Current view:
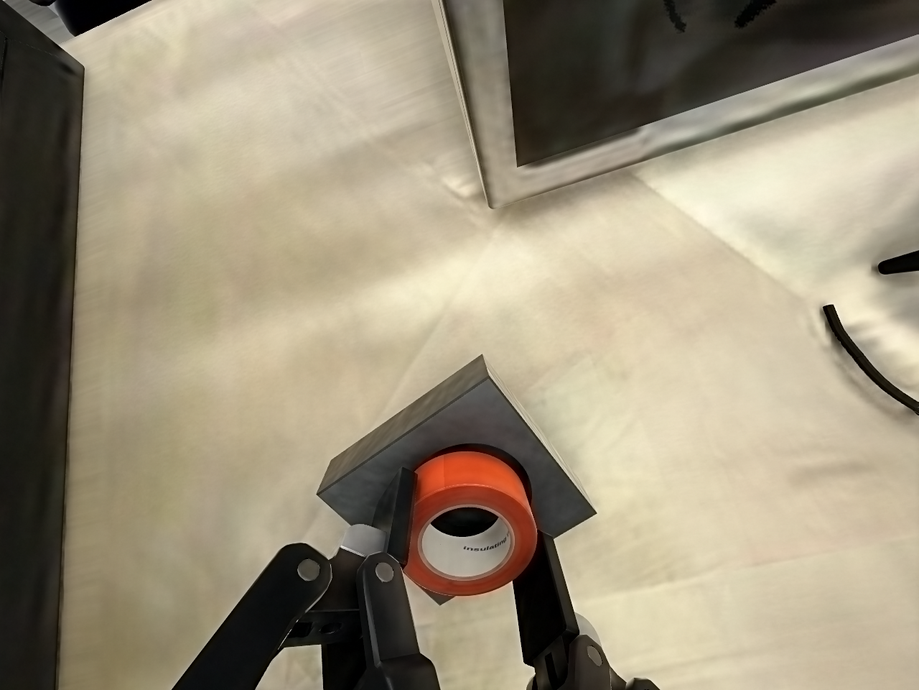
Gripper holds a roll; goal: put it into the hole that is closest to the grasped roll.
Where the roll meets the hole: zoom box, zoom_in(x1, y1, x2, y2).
zoom_in(320, 380, 540, 600)
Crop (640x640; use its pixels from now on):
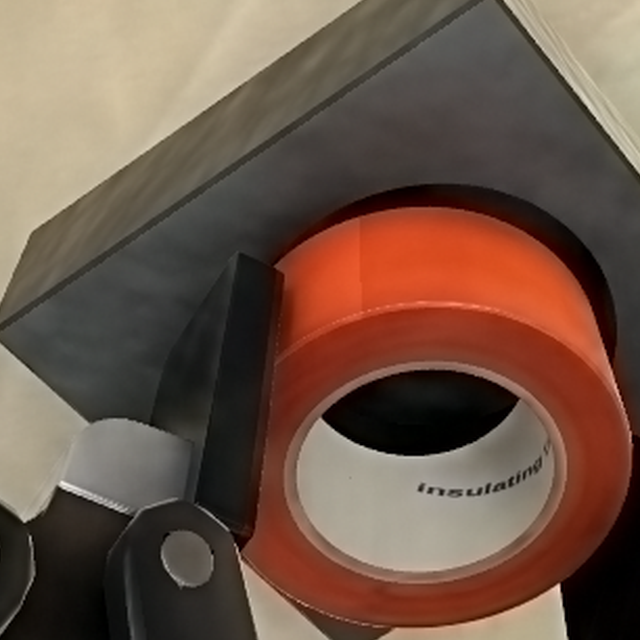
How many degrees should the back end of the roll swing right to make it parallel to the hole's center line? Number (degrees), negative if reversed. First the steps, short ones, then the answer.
Leading end at (416, 364)
10 mm back along its center line: (421, 419)
If it were straight, that would be at (420, 419)
The difference has a component of 0.7 px right
At about 7.54 px/mm, that's 0.7 / 7.54 = 0.1 mm
Its back end leans asin(0.1 / 10) = 1° that way, so its leading end points left
Answer: -1
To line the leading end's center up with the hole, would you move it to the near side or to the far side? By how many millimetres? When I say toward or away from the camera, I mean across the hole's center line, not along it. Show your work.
Leading end at (416, 364), hole at (434, 344)
Gap along the axis ≈ 3.9 mm
Pushed straight in, it lands at (414, 344)
Its miss has a component of 1.5 px to the near side
Scale that way ≈ 5.58 px/mm
Offset = 1.5 / 5.58 = 0.3 mm
Answer: 0.3 mm to the far side
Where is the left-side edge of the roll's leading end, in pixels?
(229, 385)
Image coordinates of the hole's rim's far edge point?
(447, 486)
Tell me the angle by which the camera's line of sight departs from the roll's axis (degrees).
42
